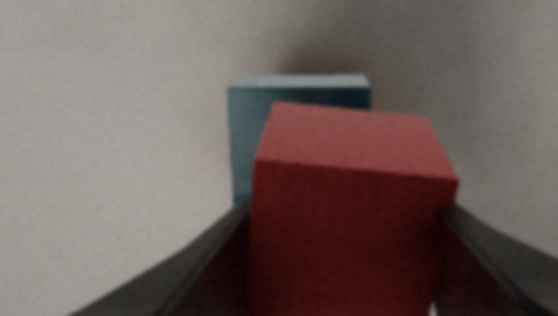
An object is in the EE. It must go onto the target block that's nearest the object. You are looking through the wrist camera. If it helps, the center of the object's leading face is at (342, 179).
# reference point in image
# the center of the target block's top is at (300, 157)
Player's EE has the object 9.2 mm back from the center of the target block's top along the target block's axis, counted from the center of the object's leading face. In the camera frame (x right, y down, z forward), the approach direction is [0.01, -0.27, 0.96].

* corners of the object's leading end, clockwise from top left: (273, 100), (427, 116), (402, 249), (264, 236)
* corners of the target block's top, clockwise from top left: (225, 86), (371, 85), (369, 223), (233, 223)
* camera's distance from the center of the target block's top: 15.7 cm
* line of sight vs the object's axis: 24°
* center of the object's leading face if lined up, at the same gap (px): (298, 165)
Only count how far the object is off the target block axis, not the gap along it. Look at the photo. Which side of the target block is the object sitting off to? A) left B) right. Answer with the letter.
B
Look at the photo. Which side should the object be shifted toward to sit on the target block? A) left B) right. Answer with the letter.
A
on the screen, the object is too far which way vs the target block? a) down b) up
a
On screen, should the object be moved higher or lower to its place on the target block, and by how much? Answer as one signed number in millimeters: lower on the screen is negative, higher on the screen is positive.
+4 mm
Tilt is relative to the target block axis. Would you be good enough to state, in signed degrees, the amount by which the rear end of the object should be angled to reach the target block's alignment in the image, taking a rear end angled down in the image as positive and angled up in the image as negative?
-9°
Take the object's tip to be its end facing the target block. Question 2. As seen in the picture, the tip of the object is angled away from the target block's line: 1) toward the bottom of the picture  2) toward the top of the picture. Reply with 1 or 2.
2
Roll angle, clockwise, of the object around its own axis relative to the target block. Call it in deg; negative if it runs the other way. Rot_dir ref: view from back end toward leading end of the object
6
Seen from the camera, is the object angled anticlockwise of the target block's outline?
No
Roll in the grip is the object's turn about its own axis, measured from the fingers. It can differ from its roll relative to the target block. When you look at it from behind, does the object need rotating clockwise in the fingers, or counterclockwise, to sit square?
counterclockwise
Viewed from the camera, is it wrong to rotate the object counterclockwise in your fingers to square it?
No
